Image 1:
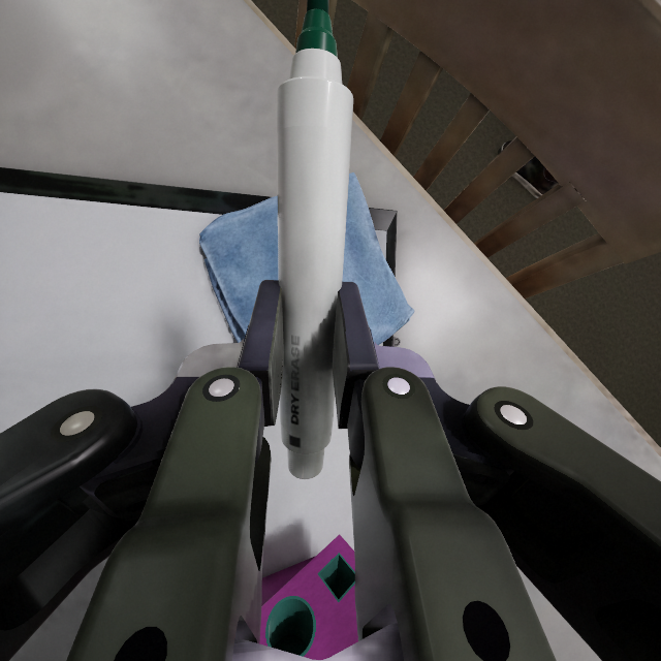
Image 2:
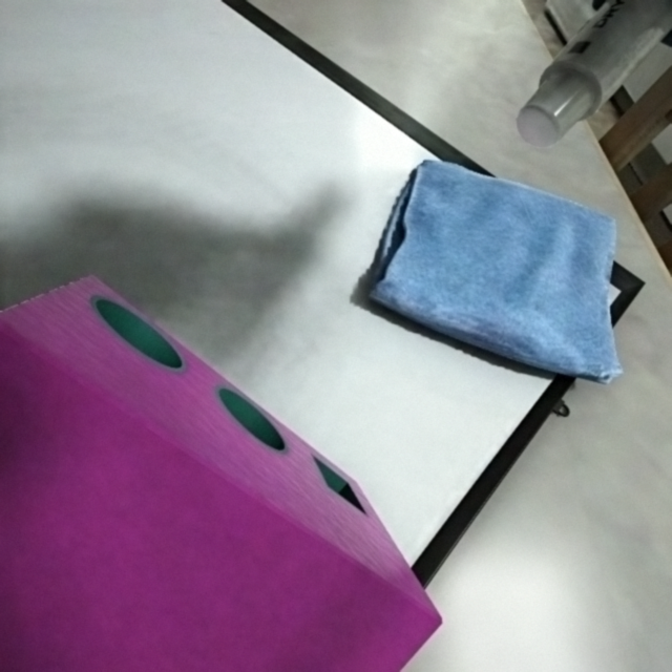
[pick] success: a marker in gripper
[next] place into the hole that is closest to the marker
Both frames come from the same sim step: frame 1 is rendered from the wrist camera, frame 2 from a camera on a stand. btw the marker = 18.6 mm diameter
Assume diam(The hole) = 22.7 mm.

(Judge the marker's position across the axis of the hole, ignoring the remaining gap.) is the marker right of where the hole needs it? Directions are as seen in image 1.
yes
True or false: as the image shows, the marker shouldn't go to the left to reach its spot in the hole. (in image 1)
False
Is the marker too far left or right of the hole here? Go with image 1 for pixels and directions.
right
